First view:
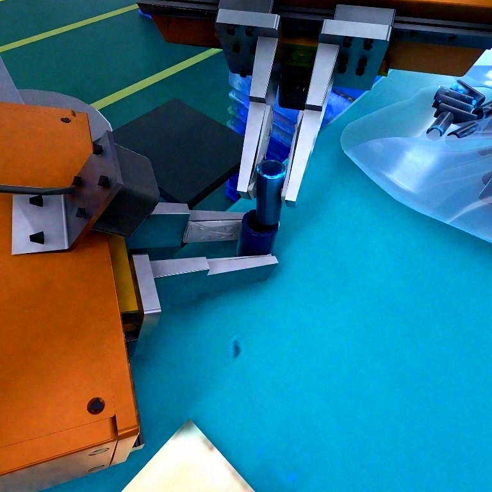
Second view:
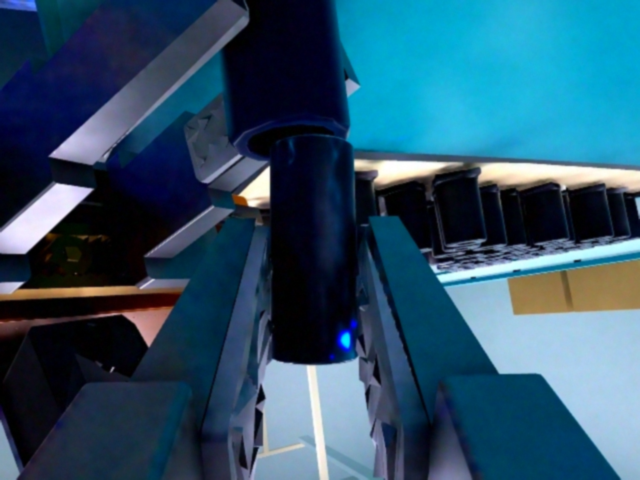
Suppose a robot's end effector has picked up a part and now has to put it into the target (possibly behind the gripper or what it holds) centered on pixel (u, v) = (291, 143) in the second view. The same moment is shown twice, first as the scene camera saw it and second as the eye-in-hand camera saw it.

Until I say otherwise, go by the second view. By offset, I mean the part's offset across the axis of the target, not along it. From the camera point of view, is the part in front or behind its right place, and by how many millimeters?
In front, 3.1 mm
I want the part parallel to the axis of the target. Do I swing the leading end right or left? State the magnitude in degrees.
Left, 6 deg
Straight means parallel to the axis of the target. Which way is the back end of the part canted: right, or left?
It's canted left.
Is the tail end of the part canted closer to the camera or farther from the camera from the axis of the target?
Farther
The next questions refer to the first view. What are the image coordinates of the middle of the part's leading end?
[268, 215]
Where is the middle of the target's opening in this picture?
[260, 221]
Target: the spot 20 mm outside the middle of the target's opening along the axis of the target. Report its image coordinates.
[266, 193]
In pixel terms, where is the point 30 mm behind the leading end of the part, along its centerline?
[271, 170]
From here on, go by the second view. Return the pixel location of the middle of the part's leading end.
[311, 147]
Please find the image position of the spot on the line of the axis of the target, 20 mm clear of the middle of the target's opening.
[306, 269]
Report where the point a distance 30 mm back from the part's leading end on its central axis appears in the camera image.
[314, 351]
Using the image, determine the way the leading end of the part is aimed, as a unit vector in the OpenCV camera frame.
[-0.02, -0.99, 0.11]
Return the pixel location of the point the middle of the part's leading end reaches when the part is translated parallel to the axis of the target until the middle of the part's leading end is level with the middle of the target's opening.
[310, 133]
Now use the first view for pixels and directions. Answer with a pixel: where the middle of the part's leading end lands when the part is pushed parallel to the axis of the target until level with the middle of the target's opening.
[267, 218]
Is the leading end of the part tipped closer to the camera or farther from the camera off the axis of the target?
Farther
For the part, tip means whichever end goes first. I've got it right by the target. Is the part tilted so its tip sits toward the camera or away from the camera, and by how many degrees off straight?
Tip away from the camera, 2°
